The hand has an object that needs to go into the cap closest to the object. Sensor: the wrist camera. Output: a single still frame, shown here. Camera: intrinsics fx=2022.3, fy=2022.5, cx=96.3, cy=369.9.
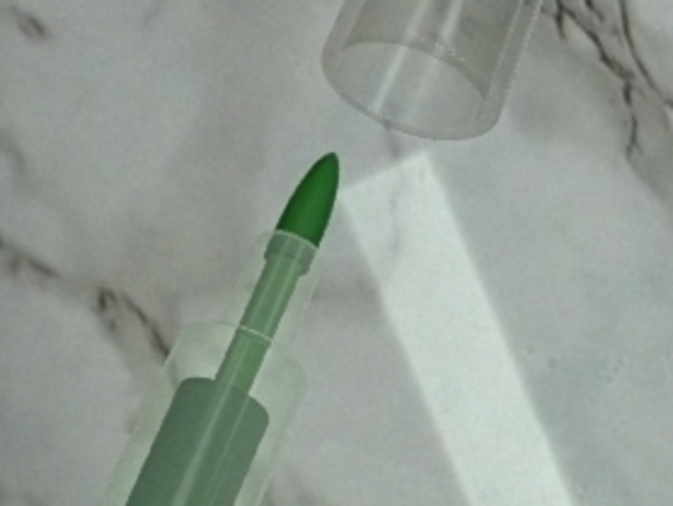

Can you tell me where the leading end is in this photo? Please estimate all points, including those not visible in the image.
(334, 152)
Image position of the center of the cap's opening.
(408, 88)
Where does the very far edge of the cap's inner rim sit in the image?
(394, 121)
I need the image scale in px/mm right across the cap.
18.1
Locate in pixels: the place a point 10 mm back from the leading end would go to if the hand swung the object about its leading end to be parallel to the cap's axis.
(269, 307)
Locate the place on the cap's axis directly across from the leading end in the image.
(381, 154)
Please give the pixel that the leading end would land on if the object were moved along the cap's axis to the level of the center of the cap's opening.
(361, 88)
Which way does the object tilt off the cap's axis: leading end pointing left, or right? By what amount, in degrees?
1° right
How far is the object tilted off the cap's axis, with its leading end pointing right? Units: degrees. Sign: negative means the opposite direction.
1
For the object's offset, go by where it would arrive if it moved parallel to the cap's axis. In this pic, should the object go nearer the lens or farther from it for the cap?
Nearer
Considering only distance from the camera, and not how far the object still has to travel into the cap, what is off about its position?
It is too far from the camera
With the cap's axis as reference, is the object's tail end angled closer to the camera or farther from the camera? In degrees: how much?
1° closer
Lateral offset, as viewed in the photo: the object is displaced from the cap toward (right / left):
Left
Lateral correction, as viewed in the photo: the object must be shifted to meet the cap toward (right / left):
Right
